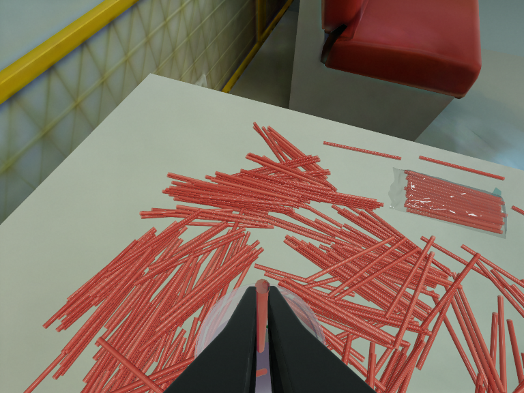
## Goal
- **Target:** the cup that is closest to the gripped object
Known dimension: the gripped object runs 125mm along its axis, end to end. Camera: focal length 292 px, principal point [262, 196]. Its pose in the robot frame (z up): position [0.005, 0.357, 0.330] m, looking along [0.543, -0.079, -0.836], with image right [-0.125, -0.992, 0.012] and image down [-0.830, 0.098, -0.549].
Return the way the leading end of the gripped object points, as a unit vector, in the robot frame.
[-0.06, 0.01, -1.00]

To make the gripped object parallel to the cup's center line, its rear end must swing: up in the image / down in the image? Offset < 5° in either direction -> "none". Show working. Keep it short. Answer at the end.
Leading end at [260, 348]
50 mm back along its center line: [260, 332]
If it were straight, that would be at [261, 338]
The difference has a component of 5.7 px up in the image
At about 1.95 px/mm, that's 5.7 / 1.95 = 2.9 mm
Its rear end leans asin(2.9 / 50) = 3° that way, so its leading end points down in the image
Answer: none

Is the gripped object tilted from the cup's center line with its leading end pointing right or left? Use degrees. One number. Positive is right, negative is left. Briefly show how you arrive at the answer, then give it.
Leading end at [260, 348]
50 mm back along its center line: [260, 332]
If it were straight, that would be at [261, 338]
The difference has a component of 0.1 px left
At about 1.78 px/mm, that's 0.1 / 1.78 = 0.1 mm
Its rear end leans asin(0.1 / 50) = 0° that way
Answer: 0

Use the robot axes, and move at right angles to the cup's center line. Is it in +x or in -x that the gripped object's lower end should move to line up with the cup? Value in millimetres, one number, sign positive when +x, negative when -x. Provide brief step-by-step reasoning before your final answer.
Move right ≈ 0.6 mm, along [-0.13, -0.99, 0.00]
Move down in the image ≈ -0.2 mm, along [-0.99, 0.13, 0.00]
x: 0.6 × -0.13 + -0.2 × -0.99 = 0.1 mm
Answer: 0.1
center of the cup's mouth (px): [261, 348]
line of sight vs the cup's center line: 6°
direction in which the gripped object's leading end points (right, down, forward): [-0.01, 0.60, 0.80]
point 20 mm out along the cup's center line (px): [261, 344]

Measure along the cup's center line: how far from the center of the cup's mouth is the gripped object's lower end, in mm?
Unclear when looking along the axis: probably 0 to 17 mm. A look from the side would settle it.
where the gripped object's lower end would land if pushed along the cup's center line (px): [260, 348]
